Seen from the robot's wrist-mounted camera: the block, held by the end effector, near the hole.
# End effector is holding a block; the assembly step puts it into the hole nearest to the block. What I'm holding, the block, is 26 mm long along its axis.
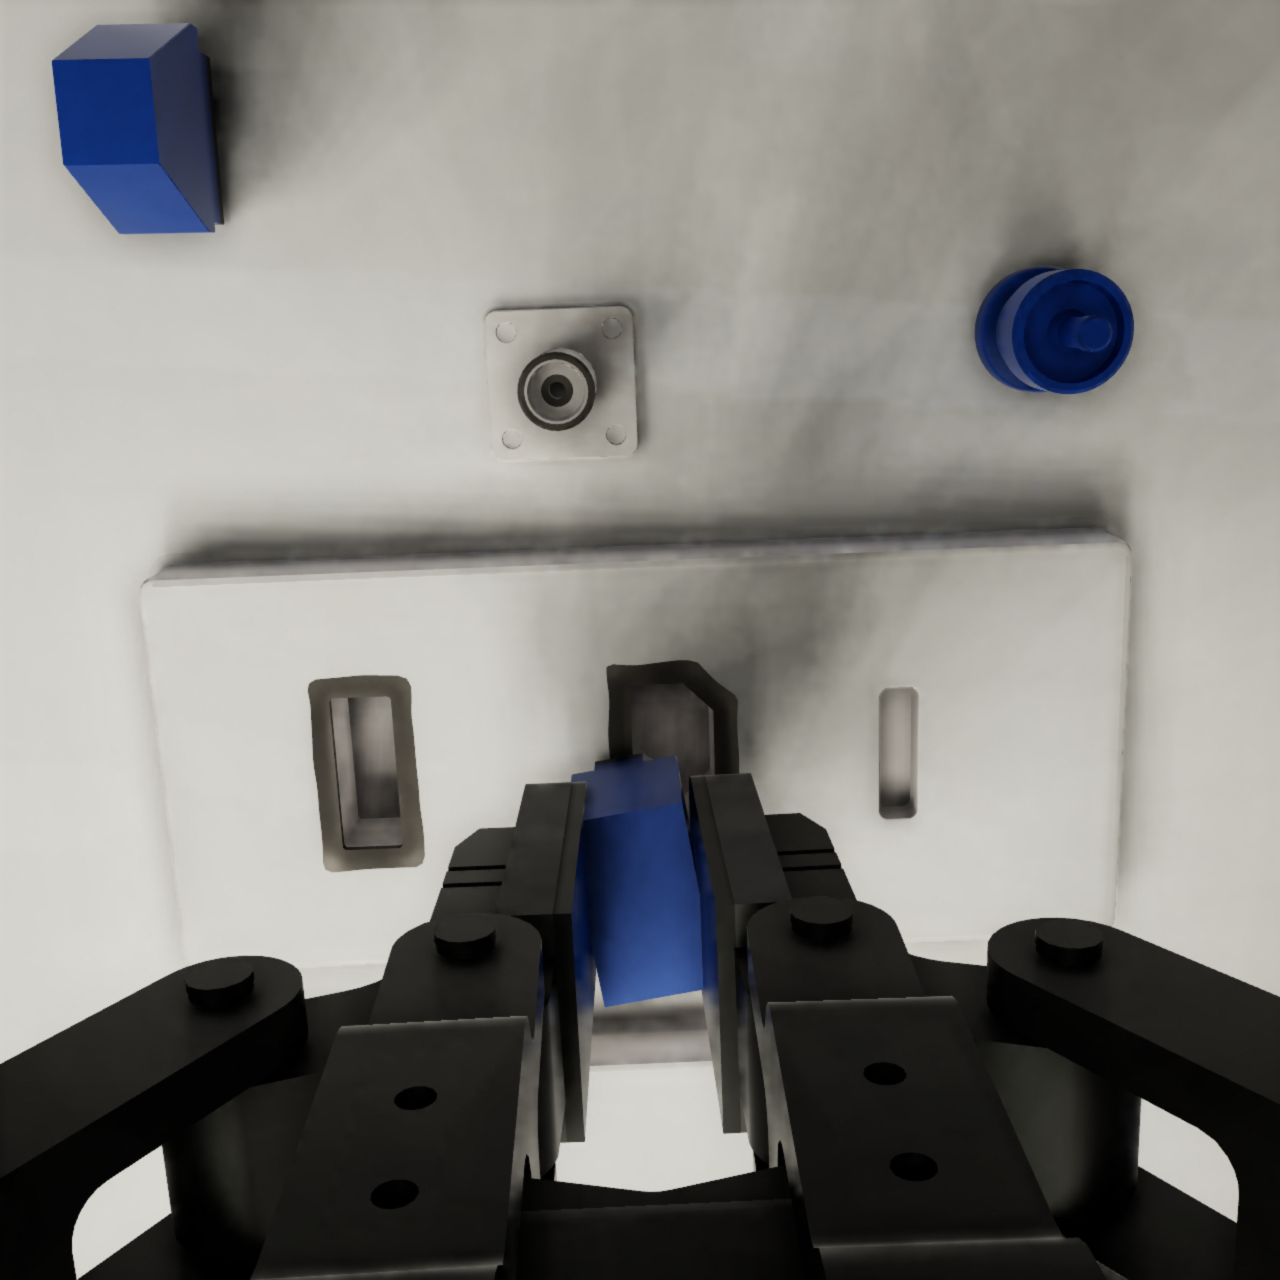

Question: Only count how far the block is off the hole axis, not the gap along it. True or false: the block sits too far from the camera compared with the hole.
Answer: True
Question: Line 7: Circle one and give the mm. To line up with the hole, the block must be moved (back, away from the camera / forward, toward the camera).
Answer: Forward, toward the camera, 7.1 mm
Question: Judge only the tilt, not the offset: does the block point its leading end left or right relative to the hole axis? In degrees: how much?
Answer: 0°
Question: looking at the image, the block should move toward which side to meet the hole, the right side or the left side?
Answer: the right side
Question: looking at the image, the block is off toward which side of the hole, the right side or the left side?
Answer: the left side
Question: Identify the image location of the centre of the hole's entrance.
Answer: (673, 758)
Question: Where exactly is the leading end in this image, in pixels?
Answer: (639, 819)
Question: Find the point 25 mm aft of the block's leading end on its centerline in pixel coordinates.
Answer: (642, 901)
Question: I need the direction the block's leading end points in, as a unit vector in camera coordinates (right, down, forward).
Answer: [-0.01, -0.22, 0.98]
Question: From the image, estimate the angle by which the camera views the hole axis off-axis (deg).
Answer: 19°
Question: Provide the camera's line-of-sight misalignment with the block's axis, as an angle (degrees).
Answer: 20°
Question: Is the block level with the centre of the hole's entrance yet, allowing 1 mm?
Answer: Yes
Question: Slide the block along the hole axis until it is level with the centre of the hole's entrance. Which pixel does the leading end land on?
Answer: (639, 817)
